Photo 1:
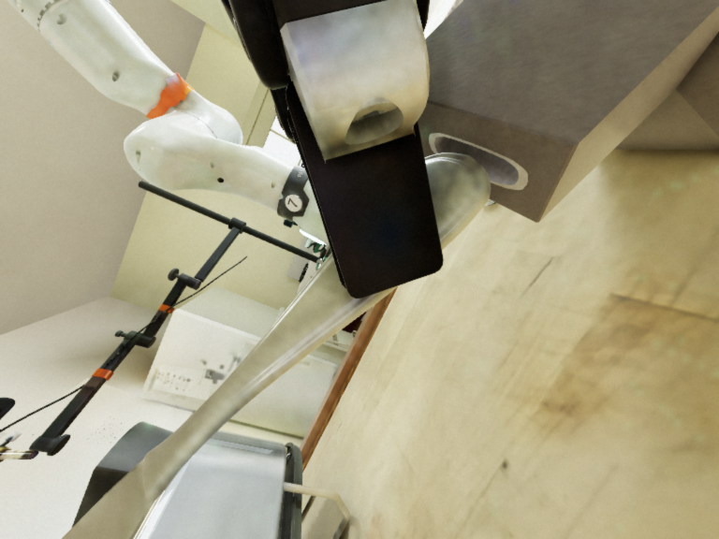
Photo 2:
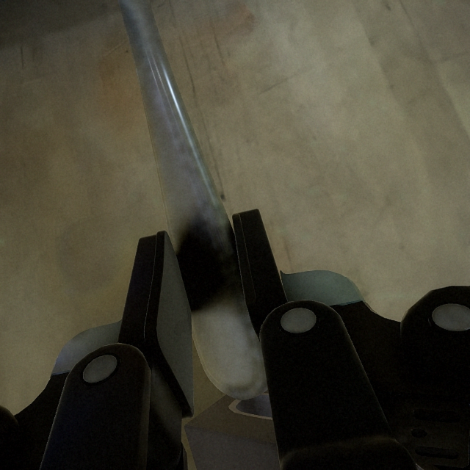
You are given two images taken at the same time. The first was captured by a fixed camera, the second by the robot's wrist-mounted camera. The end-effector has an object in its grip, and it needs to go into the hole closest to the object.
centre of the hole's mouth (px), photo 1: x=471, y=159
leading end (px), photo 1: x=468, y=160
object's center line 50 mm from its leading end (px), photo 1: x=330, y=300
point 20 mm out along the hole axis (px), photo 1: x=421, y=209
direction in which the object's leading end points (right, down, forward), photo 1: [0.70, -0.71, -0.03]
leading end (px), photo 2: x=245, y=396
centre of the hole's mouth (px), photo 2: x=280, y=406
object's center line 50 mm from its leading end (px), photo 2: x=187, y=196
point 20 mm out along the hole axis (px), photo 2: x=257, y=329
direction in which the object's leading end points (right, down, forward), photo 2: [0.28, 0.96, 0.03]
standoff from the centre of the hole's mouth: 6 mm
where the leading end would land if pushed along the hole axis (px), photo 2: x=252, y=419
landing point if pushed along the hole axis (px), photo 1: x=484, y=144

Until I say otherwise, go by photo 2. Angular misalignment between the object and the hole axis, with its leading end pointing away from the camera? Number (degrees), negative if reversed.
-1

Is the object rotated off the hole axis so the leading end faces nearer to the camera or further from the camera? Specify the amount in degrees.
nearer, 1 deg

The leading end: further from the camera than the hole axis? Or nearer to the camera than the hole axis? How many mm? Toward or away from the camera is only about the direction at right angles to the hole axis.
nearer, 2 mm

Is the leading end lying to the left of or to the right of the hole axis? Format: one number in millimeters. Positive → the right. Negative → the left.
-7

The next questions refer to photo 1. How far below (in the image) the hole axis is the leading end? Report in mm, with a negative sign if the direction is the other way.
0

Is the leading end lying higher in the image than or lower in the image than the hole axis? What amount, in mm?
0 mm
